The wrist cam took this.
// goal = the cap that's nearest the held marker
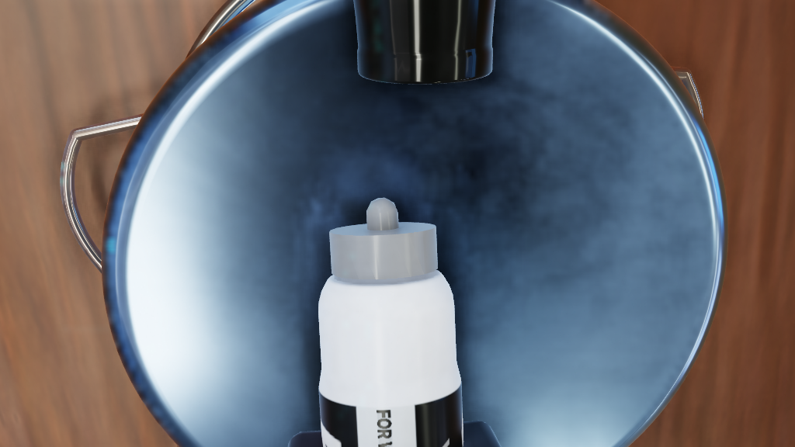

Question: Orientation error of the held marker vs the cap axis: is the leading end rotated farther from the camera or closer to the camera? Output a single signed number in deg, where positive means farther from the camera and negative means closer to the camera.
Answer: 14.6
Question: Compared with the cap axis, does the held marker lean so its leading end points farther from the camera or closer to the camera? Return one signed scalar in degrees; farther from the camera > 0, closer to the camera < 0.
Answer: 14.6
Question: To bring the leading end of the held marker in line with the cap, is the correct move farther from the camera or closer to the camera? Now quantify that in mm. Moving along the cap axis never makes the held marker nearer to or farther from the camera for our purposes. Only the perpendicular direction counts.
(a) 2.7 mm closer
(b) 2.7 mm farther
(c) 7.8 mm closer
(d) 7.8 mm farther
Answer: b
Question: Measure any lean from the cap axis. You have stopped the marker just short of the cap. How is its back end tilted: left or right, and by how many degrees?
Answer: Right, 1.6°
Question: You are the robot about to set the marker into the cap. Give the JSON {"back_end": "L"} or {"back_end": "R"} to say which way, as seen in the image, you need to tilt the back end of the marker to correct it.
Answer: {"back_end": "L"}
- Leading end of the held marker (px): [381, 197]
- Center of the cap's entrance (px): [424, 72]
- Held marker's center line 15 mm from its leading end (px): [387, 320]
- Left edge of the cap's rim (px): [363, 73]
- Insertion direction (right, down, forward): [-0.02, -0.93, -0.36]
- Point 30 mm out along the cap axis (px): [426, 303]
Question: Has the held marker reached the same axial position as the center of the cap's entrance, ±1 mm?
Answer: No
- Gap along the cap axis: 14.4 mm
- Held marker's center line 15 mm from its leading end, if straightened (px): [384, 309]
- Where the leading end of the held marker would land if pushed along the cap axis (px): [377, 77]
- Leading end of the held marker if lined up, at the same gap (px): [425, 189]
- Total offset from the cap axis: 6.0 mm
